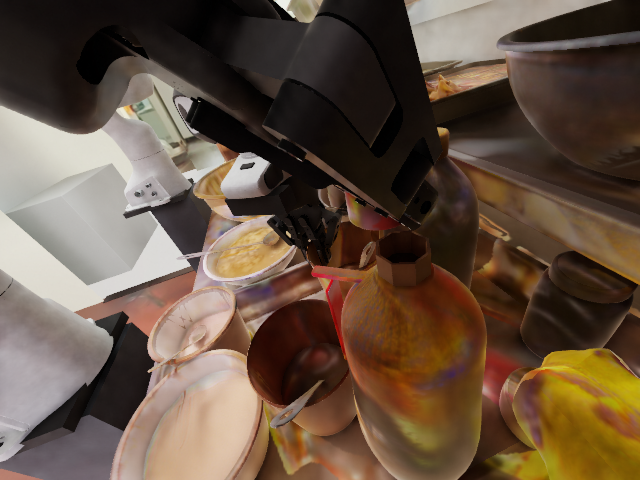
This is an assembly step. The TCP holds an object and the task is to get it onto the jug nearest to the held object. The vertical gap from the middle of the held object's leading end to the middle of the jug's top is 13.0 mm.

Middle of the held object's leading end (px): (379, 213)
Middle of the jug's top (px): (402, 246)
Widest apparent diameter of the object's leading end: 64 px
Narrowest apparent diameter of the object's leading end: 33 px
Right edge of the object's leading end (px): (412, 210)
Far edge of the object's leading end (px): (379, 198)
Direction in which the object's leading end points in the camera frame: [0.20, 0.79, 0.58]
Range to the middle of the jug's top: 14.5 cm
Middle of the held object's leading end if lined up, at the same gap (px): (400, 227)
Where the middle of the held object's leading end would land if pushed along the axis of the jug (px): (382, 231)

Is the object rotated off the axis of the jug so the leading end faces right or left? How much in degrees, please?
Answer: Left, 2.1 degrees

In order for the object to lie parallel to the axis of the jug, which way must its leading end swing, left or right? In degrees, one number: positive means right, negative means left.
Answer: 2.1

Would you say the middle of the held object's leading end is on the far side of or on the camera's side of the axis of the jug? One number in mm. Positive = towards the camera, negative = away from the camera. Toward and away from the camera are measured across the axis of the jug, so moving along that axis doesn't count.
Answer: -15.3

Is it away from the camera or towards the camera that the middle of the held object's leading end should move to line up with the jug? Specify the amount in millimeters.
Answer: Towards, 15.3 mm
